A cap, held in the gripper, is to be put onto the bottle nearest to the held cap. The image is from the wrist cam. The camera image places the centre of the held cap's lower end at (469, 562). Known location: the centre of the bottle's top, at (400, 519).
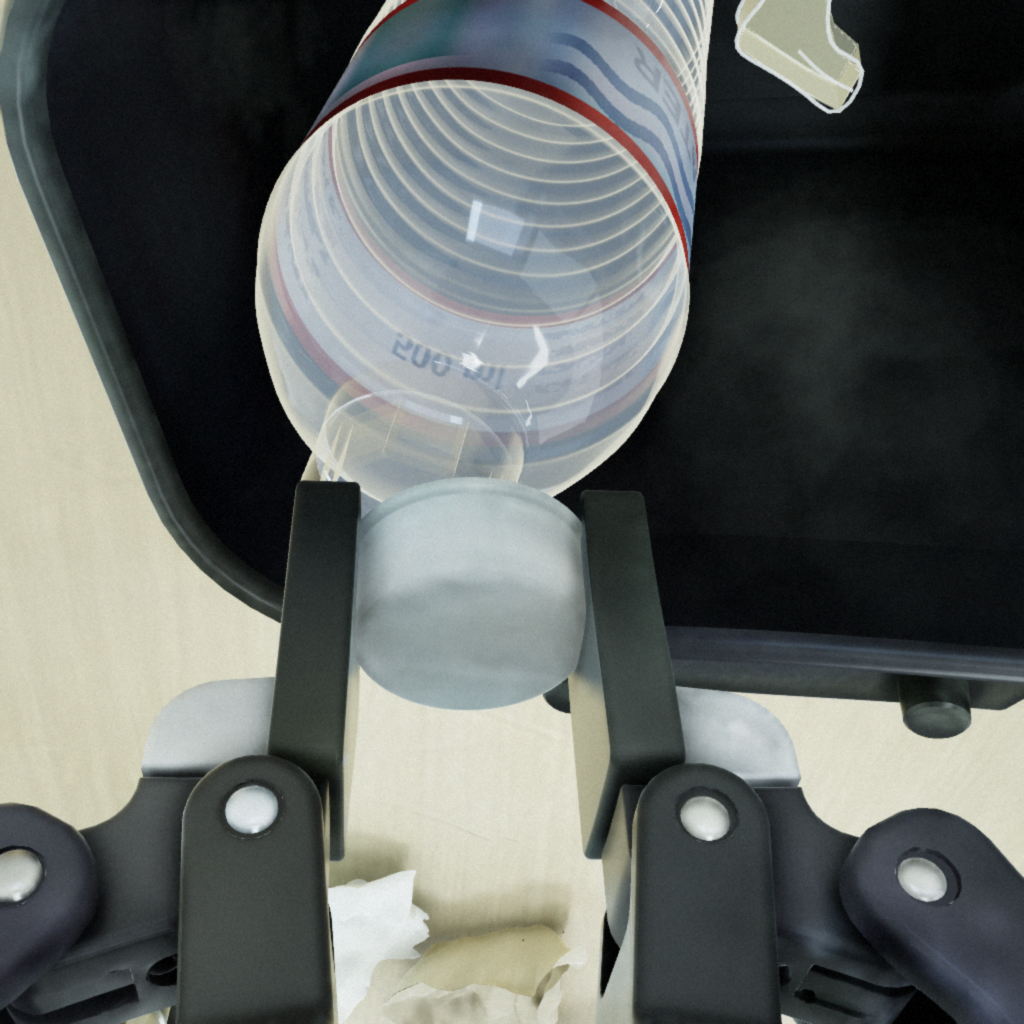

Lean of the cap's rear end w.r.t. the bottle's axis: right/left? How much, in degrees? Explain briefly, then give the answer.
Leading end at (469, 562)
10 mm back along its center line: (471, 630)
If it were straight, that would be at (453, 626)
The difference has a component of 18.1 px right
At about 8.92 px/mm, that's 18.1 / 8.92 = 2.0 mm
Its rear end leans asin(2.0 / 10) = 12° that way, so its leading end points left
=> 12° right

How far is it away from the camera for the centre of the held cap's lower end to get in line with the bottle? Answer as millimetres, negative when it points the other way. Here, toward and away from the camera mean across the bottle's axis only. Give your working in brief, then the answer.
Leading end at (469, 562), bottle at (400, 519)
Gap along the axis ≈ 3.5 mm
Pushed straight on, it lands at (474, 541)
Its miss has a component of 1.4 px farther from the camera
Scale that way ≈ 5.82 px/mm
Offset = 1.4 / 5.82 = 0.2 mm
=> -0.2

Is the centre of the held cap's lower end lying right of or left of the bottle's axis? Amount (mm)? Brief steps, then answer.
Leading end at (469, 562), bottle at (400, 519)
Gap along the axis ≈ 3.5 mm
Pushed straight on, it lands at (474, 541)
Its miss has a component of 77.5 px right
Scale that way ≈ 8.38 px/mm
Offset = 77.5 / 8.38 = 9.2 mm
=> 9.2 mm right
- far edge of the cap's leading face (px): (445, 637)
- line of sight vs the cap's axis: 49°
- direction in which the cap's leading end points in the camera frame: [-0.04, -0.73, 0.68]
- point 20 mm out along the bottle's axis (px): (359, 647)
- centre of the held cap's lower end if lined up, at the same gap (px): (393, 540)
